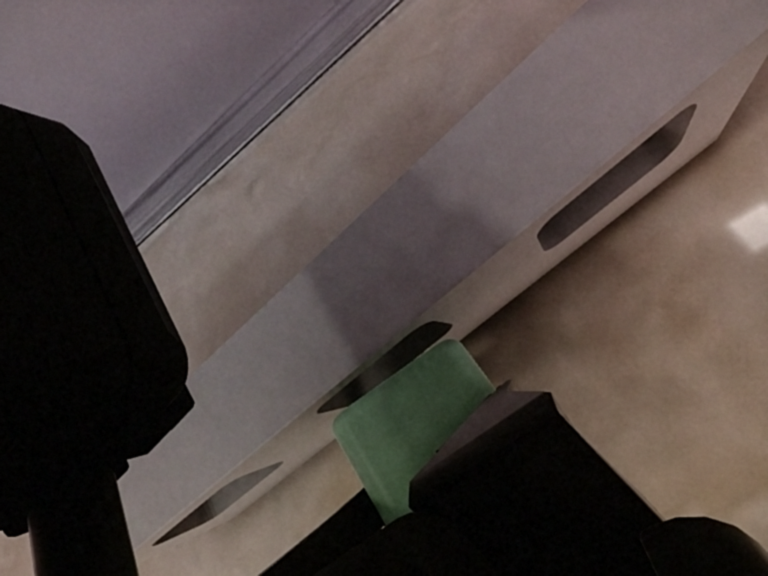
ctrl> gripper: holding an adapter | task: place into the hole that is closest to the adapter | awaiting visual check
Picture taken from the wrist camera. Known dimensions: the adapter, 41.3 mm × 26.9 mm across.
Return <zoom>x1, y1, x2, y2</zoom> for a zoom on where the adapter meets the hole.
<zoom>200, 210, 500, 510</zoom>
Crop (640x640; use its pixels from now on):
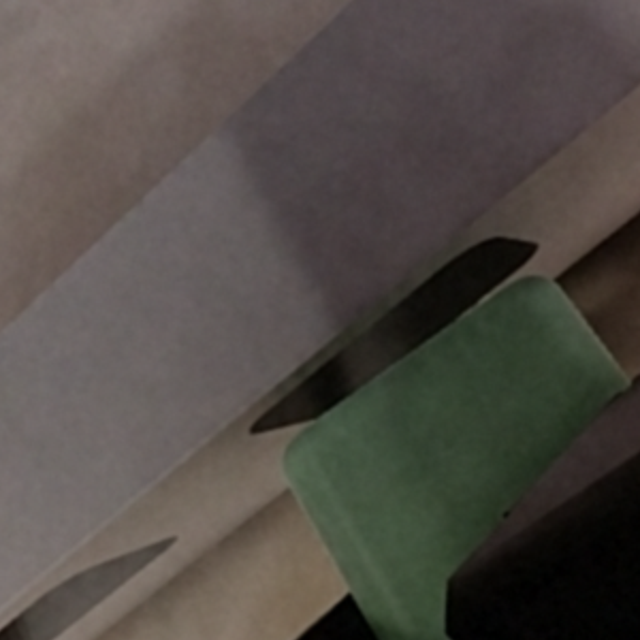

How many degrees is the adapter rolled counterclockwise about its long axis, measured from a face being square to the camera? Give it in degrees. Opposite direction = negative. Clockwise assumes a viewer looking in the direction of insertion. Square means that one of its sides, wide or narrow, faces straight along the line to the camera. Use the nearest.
5.0

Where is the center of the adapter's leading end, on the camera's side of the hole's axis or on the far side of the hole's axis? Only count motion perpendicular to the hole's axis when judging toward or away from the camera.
Camera's side

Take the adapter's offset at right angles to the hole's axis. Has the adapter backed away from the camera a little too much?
No

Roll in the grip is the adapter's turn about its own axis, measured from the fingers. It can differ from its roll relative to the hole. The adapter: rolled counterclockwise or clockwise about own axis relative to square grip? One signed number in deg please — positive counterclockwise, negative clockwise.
-19.5

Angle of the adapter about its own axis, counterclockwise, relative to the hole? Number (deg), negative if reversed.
-16.3

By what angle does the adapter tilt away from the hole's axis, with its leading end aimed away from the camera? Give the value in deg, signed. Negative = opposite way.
0.4

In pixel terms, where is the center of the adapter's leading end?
(418, 365)

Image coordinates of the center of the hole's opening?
(399, 337)

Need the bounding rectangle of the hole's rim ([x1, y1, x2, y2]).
[231, 233, 549, 440]

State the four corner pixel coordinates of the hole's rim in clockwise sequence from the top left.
(231, 440), (483, 233), (549, 244), (336, 414)

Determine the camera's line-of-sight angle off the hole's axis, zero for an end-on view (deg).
78.0

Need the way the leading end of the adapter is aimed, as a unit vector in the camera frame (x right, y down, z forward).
[-0.54, -0.76, 0.36]

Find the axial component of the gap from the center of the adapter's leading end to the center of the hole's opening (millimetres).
5.9

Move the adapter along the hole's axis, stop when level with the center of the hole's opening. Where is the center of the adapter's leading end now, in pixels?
(394, 329)
